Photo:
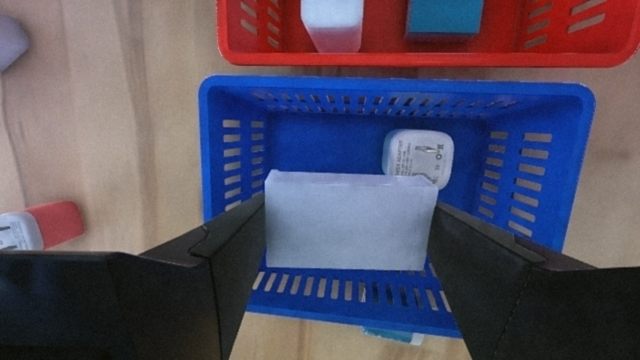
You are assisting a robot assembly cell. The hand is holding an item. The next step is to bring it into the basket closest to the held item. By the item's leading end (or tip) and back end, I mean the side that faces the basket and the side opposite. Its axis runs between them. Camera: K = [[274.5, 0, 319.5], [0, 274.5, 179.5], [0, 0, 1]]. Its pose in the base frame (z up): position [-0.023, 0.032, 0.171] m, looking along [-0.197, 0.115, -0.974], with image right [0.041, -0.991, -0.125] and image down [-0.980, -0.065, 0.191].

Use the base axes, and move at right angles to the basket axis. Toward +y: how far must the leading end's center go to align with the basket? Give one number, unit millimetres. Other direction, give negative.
-11.2
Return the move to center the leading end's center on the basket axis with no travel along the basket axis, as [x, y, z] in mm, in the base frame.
[-2.7, -11.2, 0.0]
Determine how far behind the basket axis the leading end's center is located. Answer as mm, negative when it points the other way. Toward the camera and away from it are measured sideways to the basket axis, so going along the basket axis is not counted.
-3.8
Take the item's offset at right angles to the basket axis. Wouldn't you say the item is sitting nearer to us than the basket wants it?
Yes
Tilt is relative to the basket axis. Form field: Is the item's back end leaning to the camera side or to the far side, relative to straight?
The back end leans 7.9° to the far side.
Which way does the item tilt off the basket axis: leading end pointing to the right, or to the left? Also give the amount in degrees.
left, 7.9°
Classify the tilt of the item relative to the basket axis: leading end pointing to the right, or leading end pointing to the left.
left
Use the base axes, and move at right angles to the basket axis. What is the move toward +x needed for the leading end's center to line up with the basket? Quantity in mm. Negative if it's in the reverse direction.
-2.7
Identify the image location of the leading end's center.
(344, 211)
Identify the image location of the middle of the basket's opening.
(371, 214)
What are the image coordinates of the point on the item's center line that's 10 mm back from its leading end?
(347, 223)
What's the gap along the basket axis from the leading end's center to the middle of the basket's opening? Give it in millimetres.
7.3 mm
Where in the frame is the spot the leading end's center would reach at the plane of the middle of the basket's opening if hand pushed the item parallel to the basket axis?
(345, 206)
